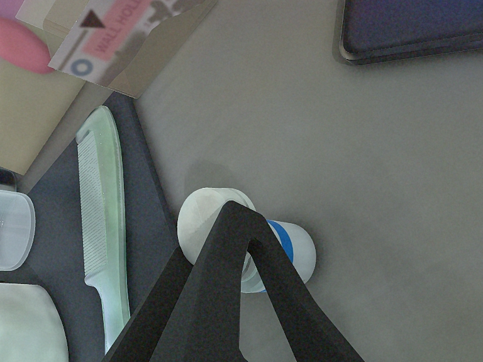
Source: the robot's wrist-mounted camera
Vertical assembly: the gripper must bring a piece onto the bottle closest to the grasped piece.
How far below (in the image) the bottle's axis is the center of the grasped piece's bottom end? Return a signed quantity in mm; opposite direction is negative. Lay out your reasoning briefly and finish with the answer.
Leading end at [228, 227], bottle at [229, 253]
Gap along the axis ≈ 9.2 mm
Pushed straight on, it lands at [245, 229]
Its miss has a component of 25.1 px toward the top of the picture
Scale that way ≈ 2.75 px/mm
Offset = 25.1 / 2.75 = 9.1 mm
Answer: -9.1
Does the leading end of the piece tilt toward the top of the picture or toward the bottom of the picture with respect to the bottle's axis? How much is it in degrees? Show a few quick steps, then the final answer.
Leading end at [228, 227]
10 mm back along its center line: [207, 228]
If it were straight, that would be at [207, 225]
The difference has a component of 3.1 px toward the bottom of the picture
At about 3.04 px/mm, that's 3.1 / 3.04 = 1.0 mm
Its rear end leans asin(1.0 / 10) = 6° that way, so its leading end points toward the top of the picture
Answer: 6° up
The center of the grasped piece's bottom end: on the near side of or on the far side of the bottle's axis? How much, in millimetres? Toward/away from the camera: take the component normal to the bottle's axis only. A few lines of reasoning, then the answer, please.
Leading end at [228, 227], bottle at [229, 253]
Gap along the axis ≈ 9.2 mm
Pushed straight on, it lands at [245, 229]
Its miss has a component of 13.6 px to the near side
Scale that way ≈ 2.06 px/mm
Offset = 13.6 / 2.06 = 6.6 mm
Answer: 6.6 mm to the near side
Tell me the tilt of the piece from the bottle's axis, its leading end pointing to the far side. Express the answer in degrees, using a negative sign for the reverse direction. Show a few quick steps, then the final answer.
If it were straight, the piece would be seen about 42° from end-on
It's seen about 42° from end-on
Its rear end leans 42 - 42 = 0°
Answer: 0
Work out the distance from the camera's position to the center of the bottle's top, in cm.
16.5 cm
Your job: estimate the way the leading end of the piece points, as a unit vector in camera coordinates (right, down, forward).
[0.65, 0.06, 0.76]
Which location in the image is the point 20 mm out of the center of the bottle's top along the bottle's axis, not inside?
[189, 251]
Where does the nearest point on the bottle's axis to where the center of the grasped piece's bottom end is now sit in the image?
[212, 252]
